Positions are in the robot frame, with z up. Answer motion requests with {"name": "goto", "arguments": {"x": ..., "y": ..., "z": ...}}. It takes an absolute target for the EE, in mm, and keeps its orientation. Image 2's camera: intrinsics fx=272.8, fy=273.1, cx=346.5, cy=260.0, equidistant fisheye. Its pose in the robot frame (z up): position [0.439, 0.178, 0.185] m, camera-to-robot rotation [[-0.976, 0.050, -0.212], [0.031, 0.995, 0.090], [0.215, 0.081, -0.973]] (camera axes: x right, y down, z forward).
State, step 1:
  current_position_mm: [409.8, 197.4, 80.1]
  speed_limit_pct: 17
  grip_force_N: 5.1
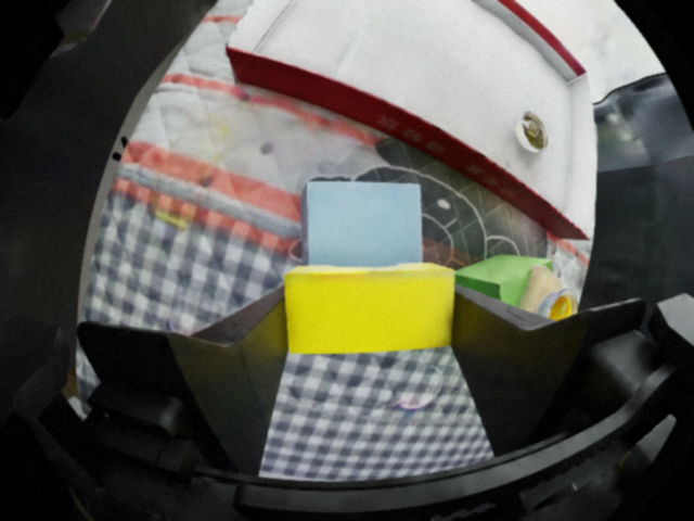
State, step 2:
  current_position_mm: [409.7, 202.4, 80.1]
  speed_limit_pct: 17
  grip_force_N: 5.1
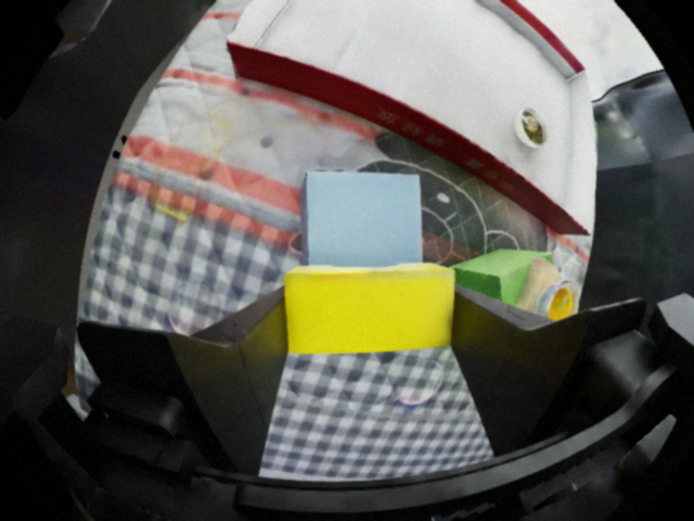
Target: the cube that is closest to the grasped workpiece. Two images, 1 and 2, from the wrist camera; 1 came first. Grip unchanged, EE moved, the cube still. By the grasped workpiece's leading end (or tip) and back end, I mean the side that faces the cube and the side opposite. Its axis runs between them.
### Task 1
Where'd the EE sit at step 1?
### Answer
[409.8, 197.4, 80.1]
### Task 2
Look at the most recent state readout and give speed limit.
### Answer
17%
